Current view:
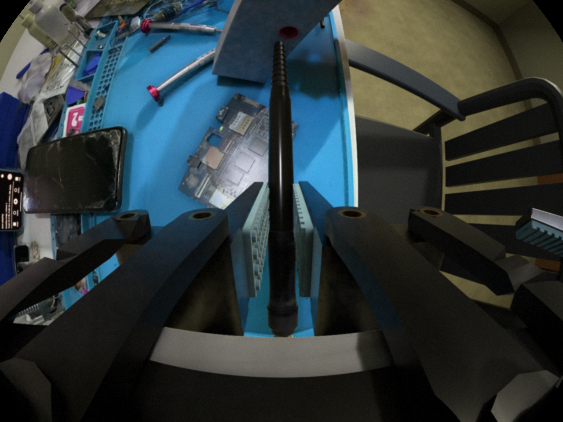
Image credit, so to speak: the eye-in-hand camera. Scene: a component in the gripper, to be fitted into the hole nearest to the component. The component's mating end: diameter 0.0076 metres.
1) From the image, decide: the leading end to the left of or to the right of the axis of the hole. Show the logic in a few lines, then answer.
Leading end at [279, 43], hole at [288, 32]
Gap along the axis ≈ 6.4 mm
Pushed straight in, it lands at [279, 36]
Its miss has a component of 9.8 px to the left
Scale that way ≈ 1.61 px/mm
Offset = 9.8 / 1.61 = 6.1 mm
Final answer: Left
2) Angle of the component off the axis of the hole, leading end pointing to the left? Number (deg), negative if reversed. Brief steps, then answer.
Leading end at [279, 43]
50 mm back along its center line: [280, 111]
If it were straight, that would be at [279, 111]
The difference has a component of 0.8 px to the right
At about 1.87 px/mm, that's 0.8 / 1.87 = 0.4 mm
Its tail end leans asin(0.4 / 50) = 0° that way
Final answer: 0
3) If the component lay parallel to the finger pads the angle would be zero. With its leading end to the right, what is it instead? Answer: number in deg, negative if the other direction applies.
0
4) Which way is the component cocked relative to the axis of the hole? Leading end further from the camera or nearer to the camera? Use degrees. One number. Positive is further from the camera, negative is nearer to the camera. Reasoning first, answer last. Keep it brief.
If it were straight, the component would be seen about 47° from end-on
It's seen about 48° from end-on
Its tail end leans 48 - 47 = 1° further from the camera, so its leading end points nearer to the camera
Final answer: -1
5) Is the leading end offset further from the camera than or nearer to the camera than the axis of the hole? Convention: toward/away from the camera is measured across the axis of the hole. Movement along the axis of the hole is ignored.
Further
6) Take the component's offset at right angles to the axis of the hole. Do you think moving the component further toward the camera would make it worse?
No
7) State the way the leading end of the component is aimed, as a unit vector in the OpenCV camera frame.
[-0.01, -1.00, -0.01]
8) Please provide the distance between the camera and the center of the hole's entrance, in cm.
15.5 cm
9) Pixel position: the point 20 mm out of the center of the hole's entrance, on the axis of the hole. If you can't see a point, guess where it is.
[289, 55]
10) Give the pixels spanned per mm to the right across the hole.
1.6
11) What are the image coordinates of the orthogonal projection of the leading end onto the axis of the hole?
[289, 39]
